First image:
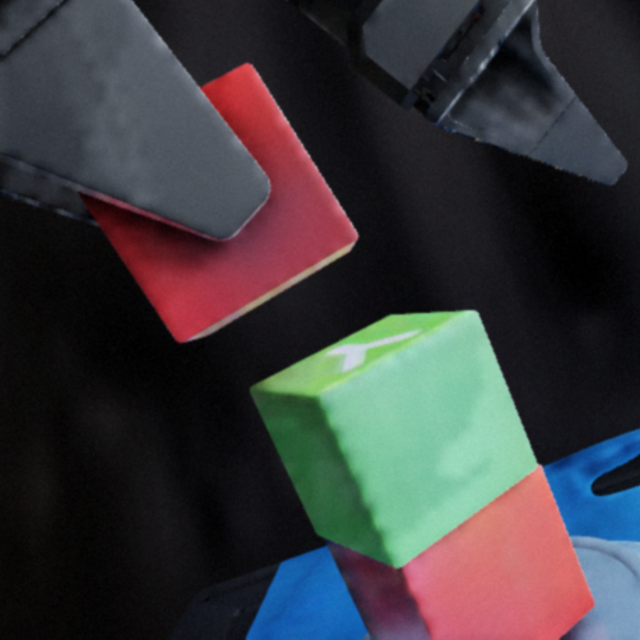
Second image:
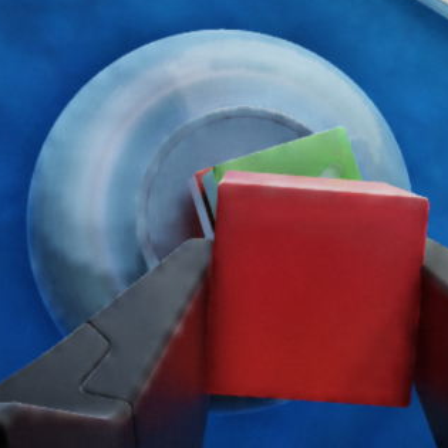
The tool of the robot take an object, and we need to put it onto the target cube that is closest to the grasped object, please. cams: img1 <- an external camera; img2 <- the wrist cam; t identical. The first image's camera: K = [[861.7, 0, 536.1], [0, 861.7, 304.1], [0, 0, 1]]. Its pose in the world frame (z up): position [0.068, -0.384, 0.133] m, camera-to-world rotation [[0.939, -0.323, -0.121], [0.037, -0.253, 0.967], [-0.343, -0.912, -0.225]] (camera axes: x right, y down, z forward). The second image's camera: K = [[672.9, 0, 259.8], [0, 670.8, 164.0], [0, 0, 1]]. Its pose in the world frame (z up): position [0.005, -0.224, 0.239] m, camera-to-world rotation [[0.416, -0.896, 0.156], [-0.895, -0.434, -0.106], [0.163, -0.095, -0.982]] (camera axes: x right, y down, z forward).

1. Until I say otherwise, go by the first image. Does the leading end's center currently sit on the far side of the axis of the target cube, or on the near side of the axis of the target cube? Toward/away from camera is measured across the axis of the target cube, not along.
far side
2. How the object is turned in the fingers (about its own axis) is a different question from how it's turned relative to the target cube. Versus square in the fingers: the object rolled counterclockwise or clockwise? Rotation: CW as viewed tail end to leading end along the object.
clockwise
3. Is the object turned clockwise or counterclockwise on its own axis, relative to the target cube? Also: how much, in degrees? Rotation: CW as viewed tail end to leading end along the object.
clockwise, 22 deg
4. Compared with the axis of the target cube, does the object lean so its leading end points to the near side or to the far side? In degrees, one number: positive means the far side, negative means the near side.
-8
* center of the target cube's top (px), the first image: (360,348)
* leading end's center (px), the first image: (276,291)
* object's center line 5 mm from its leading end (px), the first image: (259,265)
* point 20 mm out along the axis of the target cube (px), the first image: (310,235)
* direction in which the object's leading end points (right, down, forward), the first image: [0.51, 0.85, 0.13]
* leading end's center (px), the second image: (299,257)
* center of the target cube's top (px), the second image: (302,214)
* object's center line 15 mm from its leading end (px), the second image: (306,274)
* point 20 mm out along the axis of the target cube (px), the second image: (328,211)
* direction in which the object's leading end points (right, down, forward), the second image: [-0.02, -0.05, 1.00]
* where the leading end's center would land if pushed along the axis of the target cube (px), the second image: (284,254)
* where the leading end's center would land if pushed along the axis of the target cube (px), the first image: (310,366)
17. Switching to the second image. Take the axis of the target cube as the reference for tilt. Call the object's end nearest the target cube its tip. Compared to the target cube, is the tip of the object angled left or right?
Right.
